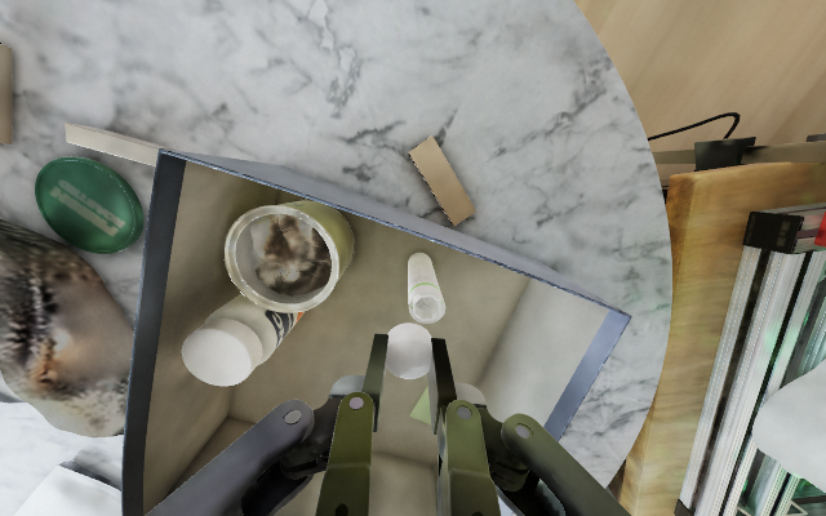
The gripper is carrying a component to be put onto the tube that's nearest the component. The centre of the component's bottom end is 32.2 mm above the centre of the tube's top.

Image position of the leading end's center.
(408, 342)

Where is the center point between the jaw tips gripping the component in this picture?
(408, 351)

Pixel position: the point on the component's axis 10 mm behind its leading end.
(409, 354)

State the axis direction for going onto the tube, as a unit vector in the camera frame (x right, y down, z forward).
[-0.02, -0.29, 0.96]

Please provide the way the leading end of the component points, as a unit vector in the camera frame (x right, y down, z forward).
[-0.03, -0.27, 0.96]

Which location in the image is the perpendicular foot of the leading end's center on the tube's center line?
(431, 337)

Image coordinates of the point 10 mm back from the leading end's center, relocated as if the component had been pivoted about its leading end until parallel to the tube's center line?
(408, 355)

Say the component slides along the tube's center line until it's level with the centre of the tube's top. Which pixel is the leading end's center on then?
(408, 312)

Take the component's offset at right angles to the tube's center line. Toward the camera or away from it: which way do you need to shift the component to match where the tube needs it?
Toward

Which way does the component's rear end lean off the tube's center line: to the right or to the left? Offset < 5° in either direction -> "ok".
ok

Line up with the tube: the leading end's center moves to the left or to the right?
Right

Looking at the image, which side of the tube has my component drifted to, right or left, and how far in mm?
Left, 12.1 mm

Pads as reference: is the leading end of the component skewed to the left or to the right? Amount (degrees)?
Left, 1°
